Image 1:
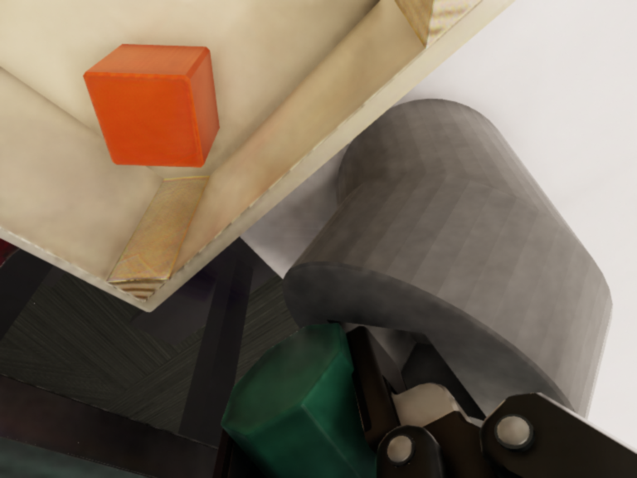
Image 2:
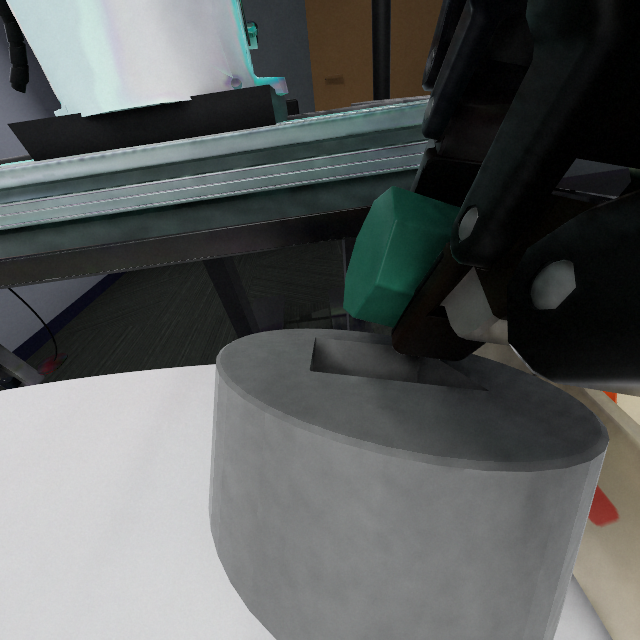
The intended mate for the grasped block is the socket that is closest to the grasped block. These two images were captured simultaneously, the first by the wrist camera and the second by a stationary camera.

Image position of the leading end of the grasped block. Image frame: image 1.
[358, 372]

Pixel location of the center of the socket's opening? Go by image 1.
[403, 368]

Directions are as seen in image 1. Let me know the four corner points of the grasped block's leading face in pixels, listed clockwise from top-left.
[304, 323], [341, 321], [415, 424], [372, 414]

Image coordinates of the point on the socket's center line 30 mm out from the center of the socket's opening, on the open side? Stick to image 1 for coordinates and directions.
[354, 462]

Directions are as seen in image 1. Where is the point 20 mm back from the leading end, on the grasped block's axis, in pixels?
[319, 428]

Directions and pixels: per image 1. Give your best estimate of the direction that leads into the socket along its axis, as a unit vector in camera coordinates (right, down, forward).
[0.54, -0.69, 0.48]

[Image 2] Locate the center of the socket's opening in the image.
[380, 357]

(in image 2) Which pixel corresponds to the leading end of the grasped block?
[403, 327]

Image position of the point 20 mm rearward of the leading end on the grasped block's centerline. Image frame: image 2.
[424, 267]

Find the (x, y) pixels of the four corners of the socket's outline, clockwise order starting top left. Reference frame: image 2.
[315, 337], [423, 349], [489, 391], [307, 371]

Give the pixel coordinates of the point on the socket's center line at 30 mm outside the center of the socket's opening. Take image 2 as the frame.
[394, 257]

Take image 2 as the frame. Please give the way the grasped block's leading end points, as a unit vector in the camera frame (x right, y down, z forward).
[-0.26, 0.95, 0.18]

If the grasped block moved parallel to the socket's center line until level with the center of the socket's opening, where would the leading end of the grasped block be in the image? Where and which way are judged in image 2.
[399, 354]

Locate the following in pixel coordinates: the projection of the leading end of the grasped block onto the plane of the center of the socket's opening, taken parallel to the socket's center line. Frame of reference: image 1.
[372, 348]

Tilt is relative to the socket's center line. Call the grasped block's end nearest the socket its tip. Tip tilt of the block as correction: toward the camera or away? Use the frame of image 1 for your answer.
As correction, the tip should be tilted 9° toward the camera.

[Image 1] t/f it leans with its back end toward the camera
true

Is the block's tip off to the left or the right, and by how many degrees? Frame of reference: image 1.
The right, 4°

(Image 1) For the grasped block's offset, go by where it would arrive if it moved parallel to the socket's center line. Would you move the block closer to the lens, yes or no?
No

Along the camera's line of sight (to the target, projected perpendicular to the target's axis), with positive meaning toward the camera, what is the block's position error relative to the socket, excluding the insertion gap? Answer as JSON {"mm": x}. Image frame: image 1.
{"mm": 0.7}

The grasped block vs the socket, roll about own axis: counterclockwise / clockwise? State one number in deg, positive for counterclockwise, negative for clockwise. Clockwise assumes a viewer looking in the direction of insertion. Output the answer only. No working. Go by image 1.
7

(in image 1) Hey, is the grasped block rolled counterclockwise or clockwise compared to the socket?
counterclockwise

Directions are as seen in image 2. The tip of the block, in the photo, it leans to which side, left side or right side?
left

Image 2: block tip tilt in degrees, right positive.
-10
